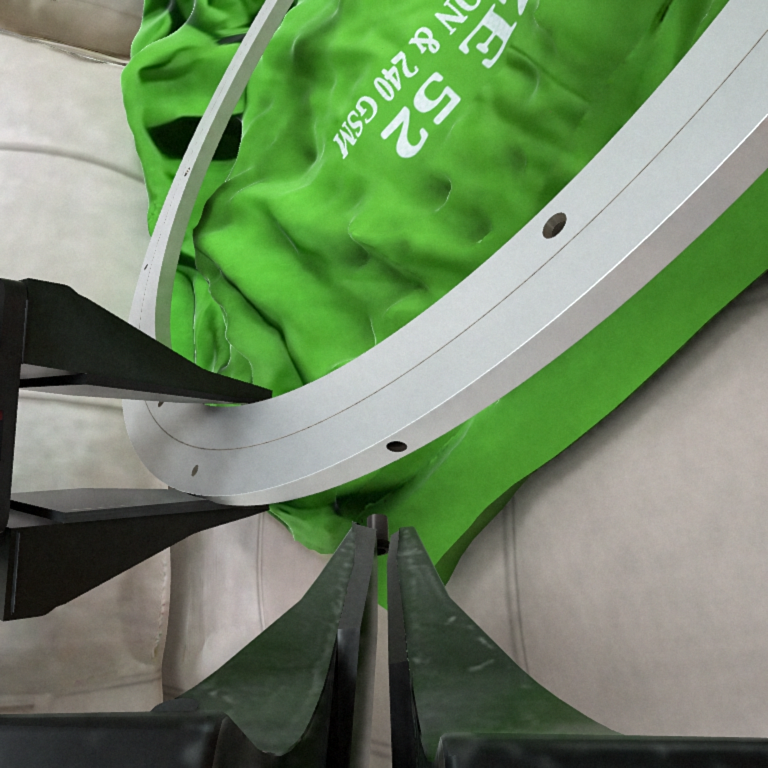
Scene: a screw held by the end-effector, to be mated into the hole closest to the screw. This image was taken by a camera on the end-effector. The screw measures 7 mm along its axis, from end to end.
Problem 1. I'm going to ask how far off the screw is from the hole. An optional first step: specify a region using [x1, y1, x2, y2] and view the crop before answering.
[320, 420, 470, 570]
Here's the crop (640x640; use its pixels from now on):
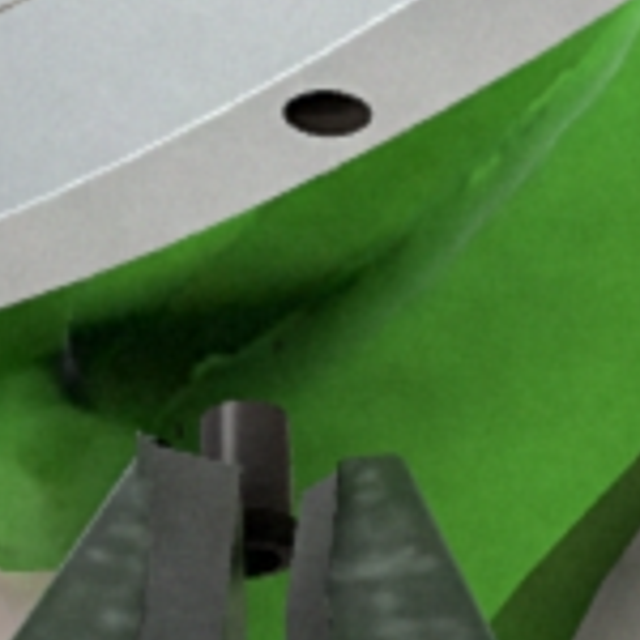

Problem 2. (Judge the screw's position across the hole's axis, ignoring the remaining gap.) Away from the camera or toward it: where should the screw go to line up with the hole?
Toward it

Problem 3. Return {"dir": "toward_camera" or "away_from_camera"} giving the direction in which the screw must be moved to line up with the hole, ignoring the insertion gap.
{"dir": "toward_camera"}

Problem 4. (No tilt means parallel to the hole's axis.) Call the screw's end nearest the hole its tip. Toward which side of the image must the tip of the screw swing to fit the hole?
Right

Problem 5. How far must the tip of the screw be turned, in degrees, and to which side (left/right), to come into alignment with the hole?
5 degrees, right

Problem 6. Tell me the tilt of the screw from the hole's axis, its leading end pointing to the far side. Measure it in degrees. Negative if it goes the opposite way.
0

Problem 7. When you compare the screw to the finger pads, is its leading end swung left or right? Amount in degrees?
3° left
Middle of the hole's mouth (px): (327, 113)
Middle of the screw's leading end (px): (244, 420)
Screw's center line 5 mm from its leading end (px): (248, 519)
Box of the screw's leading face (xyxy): [200, 400, 288, 440]
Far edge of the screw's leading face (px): (244, 440)
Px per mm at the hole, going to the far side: 10.6
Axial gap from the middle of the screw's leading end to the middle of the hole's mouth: 16.0 mm
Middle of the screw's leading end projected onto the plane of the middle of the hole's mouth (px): (259, 128)
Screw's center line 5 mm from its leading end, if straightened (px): (239, 519)
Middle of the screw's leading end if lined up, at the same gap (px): (317, 407)
